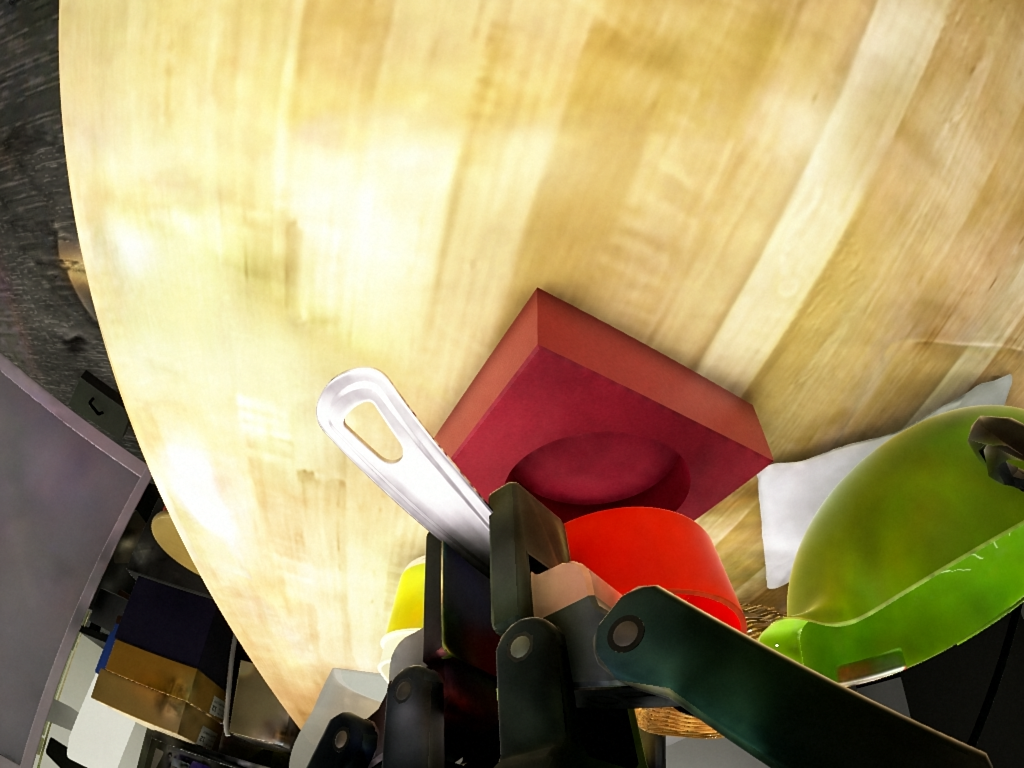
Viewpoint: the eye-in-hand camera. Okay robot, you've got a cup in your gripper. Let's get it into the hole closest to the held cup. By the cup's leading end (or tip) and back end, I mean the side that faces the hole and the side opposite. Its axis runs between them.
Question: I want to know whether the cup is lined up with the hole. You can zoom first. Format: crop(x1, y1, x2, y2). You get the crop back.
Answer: crop(430, 300, 800, 670)
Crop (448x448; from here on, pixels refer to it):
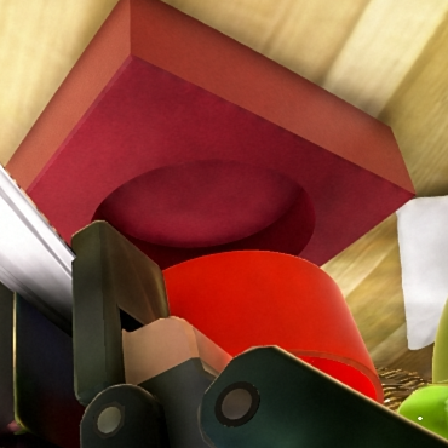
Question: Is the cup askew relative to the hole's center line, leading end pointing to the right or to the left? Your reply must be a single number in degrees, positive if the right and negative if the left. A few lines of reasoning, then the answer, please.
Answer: Leading end at (224, 334)
10 mm back along its center line: (229, 362)
If it were straight, that would be at (227, 366)
The difference has a component of 2.8 px to the right
At about 3.62 px/mm, that's 2.8 / 3.62 = 0.8 mm
Its back end leans asin(0.8 / 10) = 5° that way, so its leading end points to the left
Answer: -5
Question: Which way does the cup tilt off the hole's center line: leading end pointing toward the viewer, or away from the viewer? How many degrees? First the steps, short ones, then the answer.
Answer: Leading end at (224, 334)
10 mm back along its center line: (229, 362)
If it were straight, that would be at (227, 366)
The difference has a component of 2.7 px toward the viewer
At about 1.41 px/mm, that's 2.7 / 1.41 = 1.9 mm
Its back end leans asin(1.9 / 10) = 11° that way, so its leading end points away from the viewer
Answer: 11° away
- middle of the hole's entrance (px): (203, 236)
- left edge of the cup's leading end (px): (103, 351)
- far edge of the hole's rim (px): (208, 292)
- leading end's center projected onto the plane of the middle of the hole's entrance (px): (215, 233)
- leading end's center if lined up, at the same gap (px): (210, 337)
